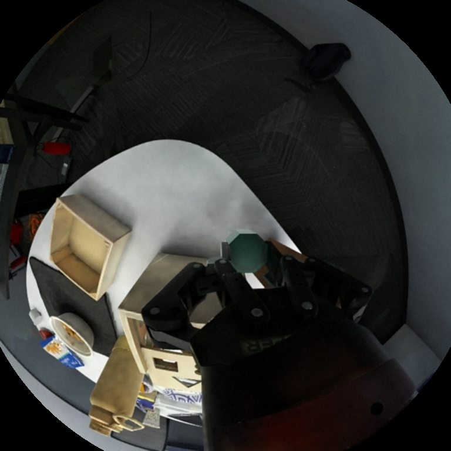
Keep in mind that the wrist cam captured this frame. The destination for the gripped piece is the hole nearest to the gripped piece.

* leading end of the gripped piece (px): (257, 261)
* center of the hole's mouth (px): (284, 271)
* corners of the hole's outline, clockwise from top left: (263, 275), (287, 254), (307, 266), (279, 291)
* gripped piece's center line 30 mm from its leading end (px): (237, 241)
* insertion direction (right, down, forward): [0.61, 0.76, 0.23]
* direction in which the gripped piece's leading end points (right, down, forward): [0.69, 0.71, 0.11]
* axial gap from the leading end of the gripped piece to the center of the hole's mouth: 29.8 mm
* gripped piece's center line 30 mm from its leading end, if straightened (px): (240, 240)
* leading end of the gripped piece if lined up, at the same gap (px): (270, 252)
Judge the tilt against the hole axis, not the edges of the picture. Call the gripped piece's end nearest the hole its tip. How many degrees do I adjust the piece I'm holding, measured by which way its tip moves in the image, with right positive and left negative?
-6°
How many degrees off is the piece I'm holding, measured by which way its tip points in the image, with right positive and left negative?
6°
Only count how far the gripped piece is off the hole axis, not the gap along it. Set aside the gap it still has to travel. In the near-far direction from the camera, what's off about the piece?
It's too far from the camera.
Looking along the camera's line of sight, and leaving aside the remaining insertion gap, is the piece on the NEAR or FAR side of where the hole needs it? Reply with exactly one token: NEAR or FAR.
FAR
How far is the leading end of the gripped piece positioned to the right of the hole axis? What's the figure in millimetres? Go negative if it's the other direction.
-16.4
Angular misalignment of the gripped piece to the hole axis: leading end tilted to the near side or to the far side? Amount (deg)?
near side, 7°
